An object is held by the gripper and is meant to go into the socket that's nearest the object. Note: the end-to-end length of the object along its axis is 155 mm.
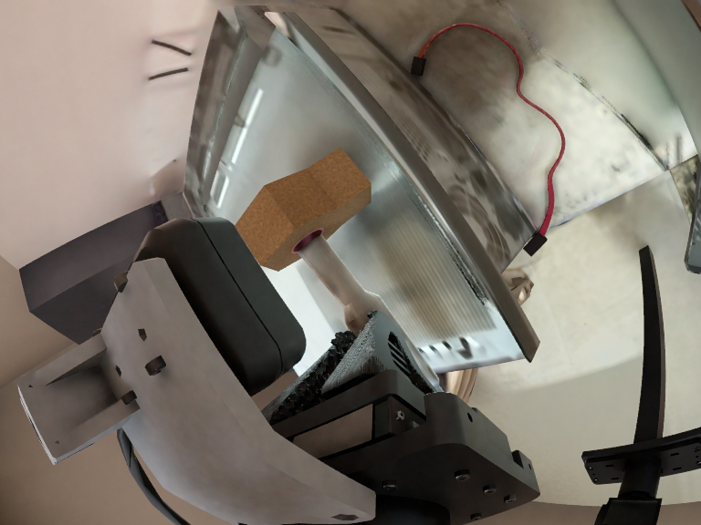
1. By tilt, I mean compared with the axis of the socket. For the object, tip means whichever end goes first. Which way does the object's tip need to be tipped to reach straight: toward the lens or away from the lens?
Away from the lens, by 5°.

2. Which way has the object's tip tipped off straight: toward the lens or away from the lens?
Toward the lens, by 5°.

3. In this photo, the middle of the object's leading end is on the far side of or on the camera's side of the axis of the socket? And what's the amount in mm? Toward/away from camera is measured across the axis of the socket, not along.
2.5 mm to the camera's side

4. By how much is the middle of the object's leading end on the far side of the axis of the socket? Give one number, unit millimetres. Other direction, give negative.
-2.5

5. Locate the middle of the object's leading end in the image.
(309, 243)

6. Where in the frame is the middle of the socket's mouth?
(307, 241)

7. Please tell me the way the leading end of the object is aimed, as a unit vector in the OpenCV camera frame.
[-0.60, -0.80, 0.04]

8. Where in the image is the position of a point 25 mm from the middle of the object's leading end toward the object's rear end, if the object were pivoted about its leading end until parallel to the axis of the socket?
(336, 279)

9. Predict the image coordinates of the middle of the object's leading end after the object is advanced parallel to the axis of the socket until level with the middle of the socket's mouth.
(307, 240)
